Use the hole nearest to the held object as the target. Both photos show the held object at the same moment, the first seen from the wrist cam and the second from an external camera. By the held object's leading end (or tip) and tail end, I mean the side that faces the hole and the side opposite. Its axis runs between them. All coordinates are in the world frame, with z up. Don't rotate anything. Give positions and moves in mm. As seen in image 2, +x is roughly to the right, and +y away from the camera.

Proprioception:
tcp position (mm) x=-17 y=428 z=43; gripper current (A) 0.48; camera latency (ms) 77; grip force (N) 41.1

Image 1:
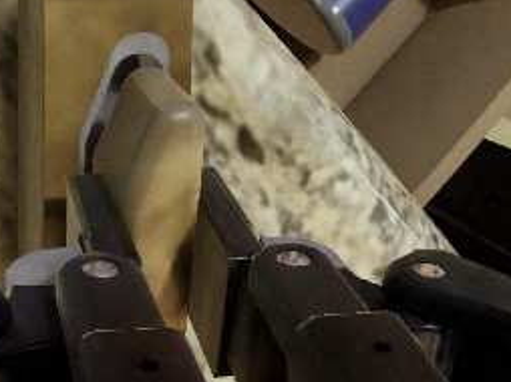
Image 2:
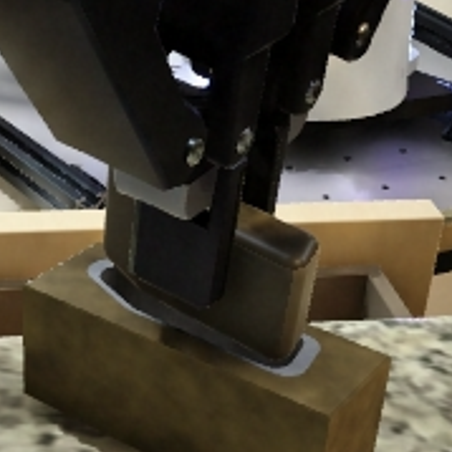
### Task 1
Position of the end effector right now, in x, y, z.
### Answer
x=-17 y=428 z=43
